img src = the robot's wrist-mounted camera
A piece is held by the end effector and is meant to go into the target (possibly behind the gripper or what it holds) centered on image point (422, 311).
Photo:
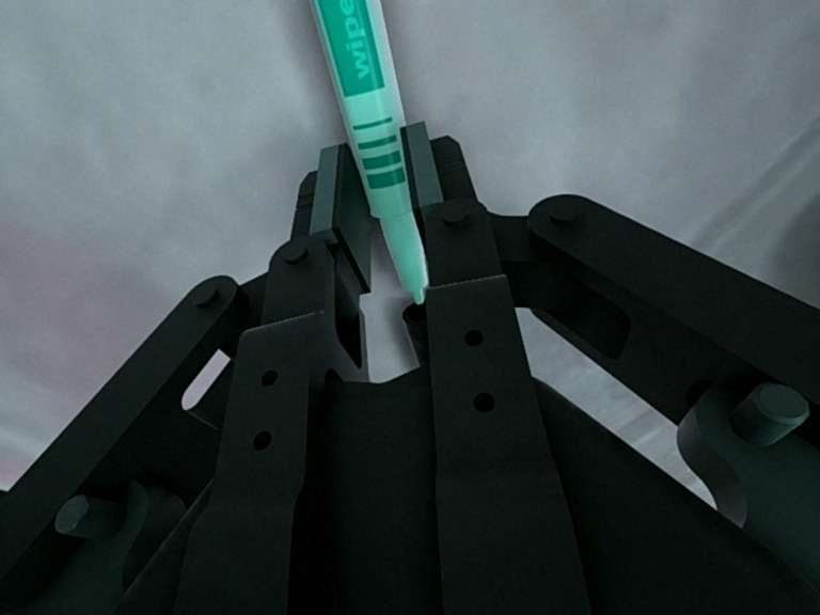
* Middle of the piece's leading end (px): (419, 303)
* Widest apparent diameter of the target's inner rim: 32 px
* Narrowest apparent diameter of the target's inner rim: 18 px
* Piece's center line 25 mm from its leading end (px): (404, 241)
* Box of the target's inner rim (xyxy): [407, 302, 438, 321]
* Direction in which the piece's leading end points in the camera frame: [0.21, 0.81, 0.55]
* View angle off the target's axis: 56.5°
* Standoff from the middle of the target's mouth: 5 mm
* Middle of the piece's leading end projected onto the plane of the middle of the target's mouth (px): (422, 314)

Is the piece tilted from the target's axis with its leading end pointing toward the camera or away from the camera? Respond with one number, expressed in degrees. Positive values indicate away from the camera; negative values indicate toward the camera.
1.0

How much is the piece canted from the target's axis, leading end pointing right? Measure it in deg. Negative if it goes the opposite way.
-0.3

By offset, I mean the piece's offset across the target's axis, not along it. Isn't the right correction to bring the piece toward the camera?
No
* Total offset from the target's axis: 2 mm
